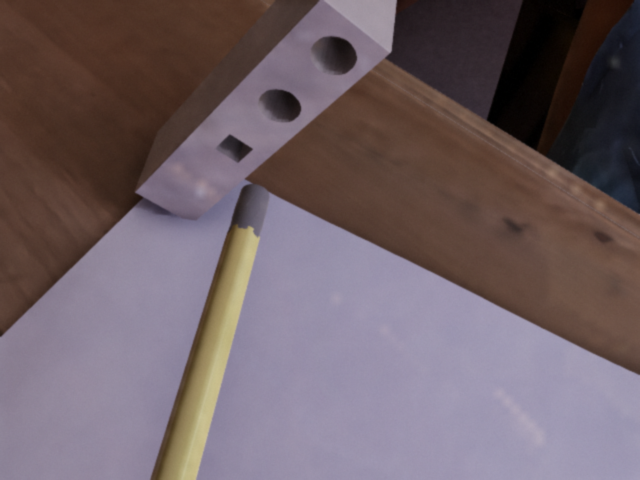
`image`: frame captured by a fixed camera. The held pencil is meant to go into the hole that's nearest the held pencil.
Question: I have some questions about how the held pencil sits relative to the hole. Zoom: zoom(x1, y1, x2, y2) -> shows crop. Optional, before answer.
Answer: zoom(100, 30, 410, 340)
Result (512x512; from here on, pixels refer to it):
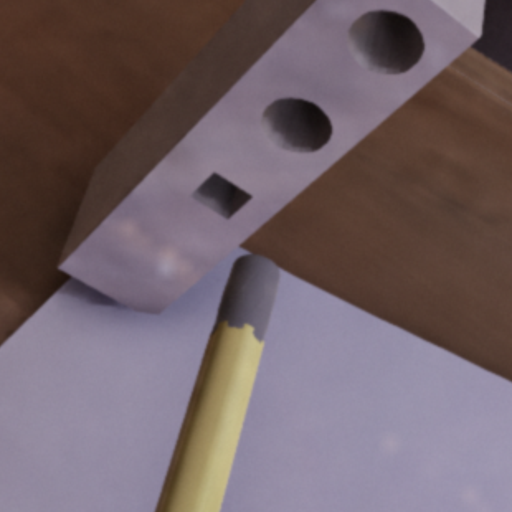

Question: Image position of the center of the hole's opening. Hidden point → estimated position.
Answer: [296, 126]

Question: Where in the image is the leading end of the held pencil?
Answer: [257, 269]

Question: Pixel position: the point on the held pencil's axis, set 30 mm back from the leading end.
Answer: [211, 427]

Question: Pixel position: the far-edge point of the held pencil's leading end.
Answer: [252, 286]

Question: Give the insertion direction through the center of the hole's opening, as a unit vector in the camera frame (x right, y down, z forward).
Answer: [0.13, -0.78, 0.61]

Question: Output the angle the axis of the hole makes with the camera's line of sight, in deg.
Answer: 43°

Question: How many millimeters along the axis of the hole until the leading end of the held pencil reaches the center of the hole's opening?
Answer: 34.8 mm

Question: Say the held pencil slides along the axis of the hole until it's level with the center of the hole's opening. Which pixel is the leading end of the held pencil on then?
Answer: [295, 113]

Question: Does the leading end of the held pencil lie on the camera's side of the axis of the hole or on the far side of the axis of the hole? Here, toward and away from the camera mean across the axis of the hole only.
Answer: camera's side

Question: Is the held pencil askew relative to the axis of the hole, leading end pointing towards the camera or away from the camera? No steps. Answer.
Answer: away

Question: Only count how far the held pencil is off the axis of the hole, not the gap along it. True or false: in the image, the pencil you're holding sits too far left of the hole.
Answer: True

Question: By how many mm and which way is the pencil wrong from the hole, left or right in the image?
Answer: 0.6 mm left
